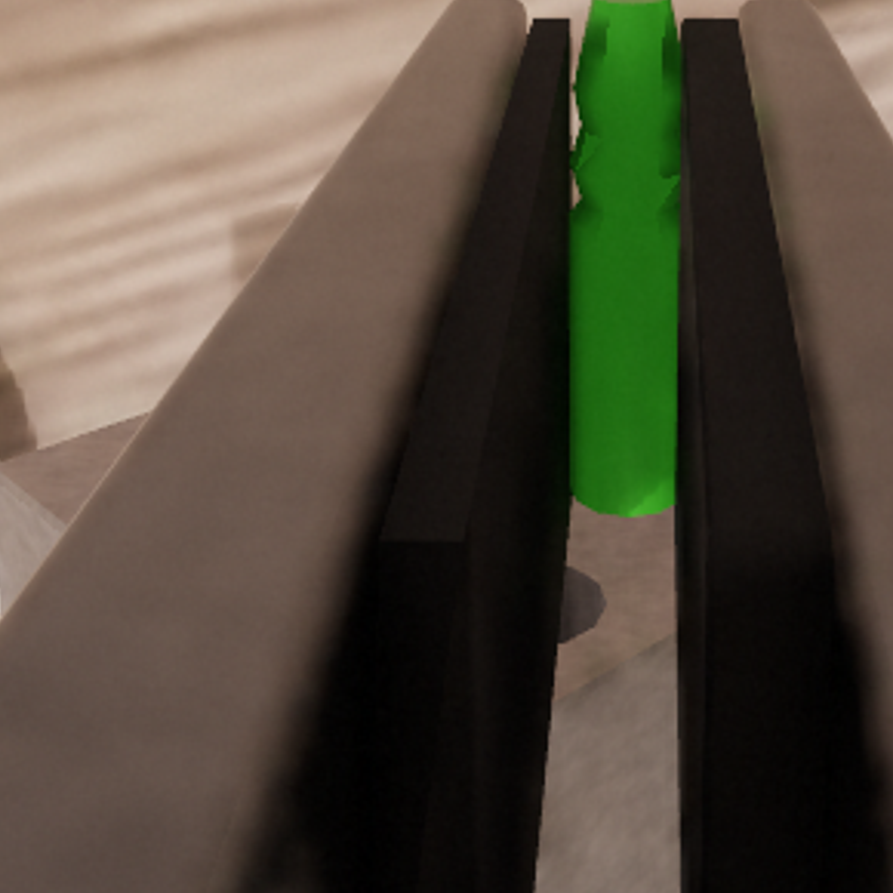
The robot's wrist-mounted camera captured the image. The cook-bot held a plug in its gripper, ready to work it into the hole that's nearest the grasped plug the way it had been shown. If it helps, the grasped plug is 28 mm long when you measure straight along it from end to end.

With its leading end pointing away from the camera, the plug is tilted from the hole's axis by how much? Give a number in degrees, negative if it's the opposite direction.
+1.2
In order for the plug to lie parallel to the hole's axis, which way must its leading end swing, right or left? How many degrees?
0.3° left
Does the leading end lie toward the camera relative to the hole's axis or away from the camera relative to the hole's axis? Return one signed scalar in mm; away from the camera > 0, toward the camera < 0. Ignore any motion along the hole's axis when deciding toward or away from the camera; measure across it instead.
-6.5
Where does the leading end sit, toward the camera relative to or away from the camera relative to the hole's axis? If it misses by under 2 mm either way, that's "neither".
toward
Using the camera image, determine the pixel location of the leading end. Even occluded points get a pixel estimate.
(628, 485)
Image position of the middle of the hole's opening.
(530, 603)
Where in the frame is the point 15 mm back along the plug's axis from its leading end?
(630, 233)
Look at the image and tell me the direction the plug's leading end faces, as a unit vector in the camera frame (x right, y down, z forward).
[-0.01, 0.96, 0.28]
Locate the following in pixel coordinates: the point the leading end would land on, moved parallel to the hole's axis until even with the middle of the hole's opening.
(626, 665)
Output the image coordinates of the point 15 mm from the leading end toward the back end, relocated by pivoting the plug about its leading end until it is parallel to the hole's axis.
(631, 231)
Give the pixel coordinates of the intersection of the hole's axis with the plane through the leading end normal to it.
(529, 431)
